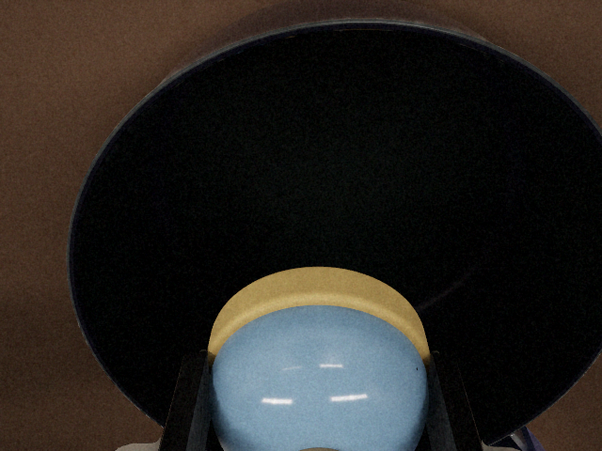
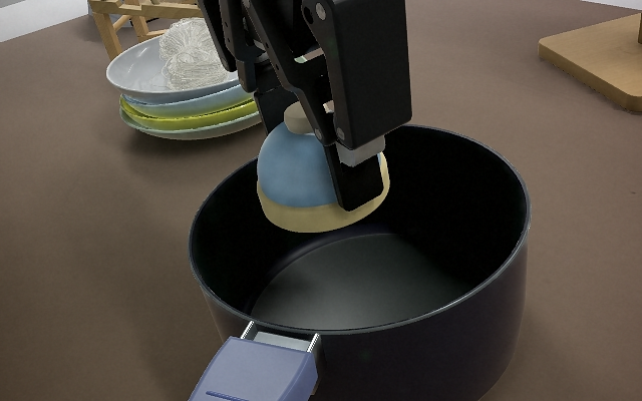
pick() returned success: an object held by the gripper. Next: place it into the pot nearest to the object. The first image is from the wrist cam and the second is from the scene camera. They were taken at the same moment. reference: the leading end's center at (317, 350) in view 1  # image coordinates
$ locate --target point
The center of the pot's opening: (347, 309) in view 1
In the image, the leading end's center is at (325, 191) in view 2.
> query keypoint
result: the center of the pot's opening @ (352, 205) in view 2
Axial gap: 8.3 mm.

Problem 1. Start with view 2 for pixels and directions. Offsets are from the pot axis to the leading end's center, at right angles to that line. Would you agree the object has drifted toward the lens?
No
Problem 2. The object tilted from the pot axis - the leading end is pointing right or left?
Right
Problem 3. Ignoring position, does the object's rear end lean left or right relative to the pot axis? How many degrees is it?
2 deg left
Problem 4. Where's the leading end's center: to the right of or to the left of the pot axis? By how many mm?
12.3 mm left
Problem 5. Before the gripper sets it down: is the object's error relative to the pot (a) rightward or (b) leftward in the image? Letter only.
b
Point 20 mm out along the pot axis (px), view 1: (352, 356)
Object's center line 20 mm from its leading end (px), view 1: (318, 404)
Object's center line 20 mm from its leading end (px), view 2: (317, 158)
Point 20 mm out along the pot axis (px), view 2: (347, 172)
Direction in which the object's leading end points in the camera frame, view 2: [0.20, 0.80, 0.57]
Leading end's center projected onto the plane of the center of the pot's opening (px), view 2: (328, 205)
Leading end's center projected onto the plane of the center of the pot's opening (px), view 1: (316, 331)
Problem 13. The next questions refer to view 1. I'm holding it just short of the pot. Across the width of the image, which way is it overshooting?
To the left.
